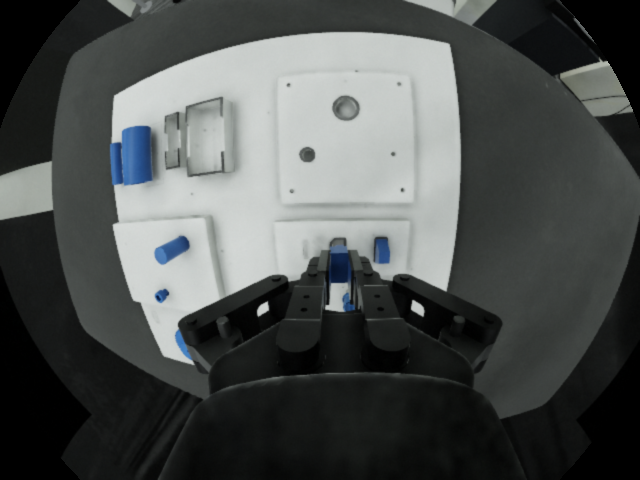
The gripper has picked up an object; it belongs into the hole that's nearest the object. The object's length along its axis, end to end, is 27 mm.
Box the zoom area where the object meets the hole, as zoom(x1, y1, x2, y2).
zoom(280, 190, 380, 290)
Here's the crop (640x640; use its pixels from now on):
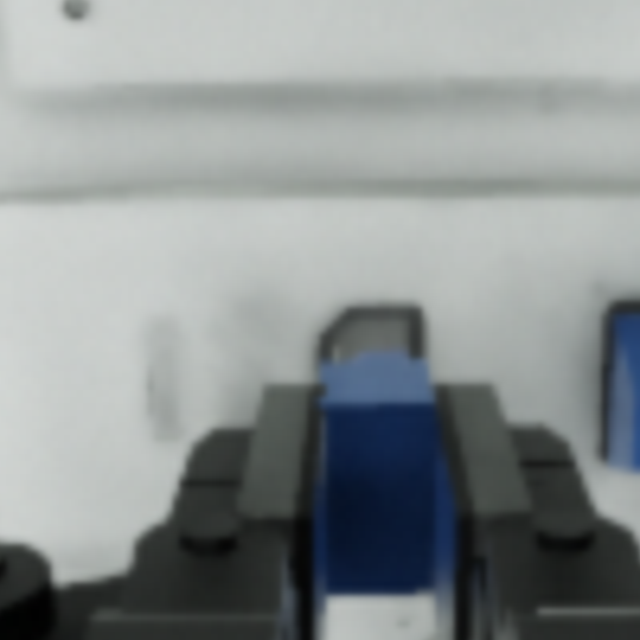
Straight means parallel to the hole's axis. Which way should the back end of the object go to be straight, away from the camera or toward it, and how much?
Away from the camera, 3 degrees.
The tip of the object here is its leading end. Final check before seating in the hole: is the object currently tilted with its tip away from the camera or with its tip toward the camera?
It is tilted with its tip 3° away from the camera.
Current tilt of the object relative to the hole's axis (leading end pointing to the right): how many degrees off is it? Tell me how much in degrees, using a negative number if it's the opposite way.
-1
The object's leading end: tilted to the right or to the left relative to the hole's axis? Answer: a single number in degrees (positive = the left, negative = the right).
1
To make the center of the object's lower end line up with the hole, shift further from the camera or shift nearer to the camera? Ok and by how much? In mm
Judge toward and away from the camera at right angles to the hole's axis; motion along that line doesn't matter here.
2.5 mm further
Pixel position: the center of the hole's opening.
(371, 387)
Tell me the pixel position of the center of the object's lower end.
(374, 421)
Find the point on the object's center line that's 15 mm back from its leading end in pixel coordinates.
(376, 462)
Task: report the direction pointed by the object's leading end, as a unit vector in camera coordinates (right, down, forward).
[0.06, -0.23, 0.97]
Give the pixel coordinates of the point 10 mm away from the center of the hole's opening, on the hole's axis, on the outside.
(371, 413)
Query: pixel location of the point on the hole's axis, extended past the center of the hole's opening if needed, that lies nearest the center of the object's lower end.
(370, 440)
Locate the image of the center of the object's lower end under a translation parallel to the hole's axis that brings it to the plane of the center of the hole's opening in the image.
(374, 369)
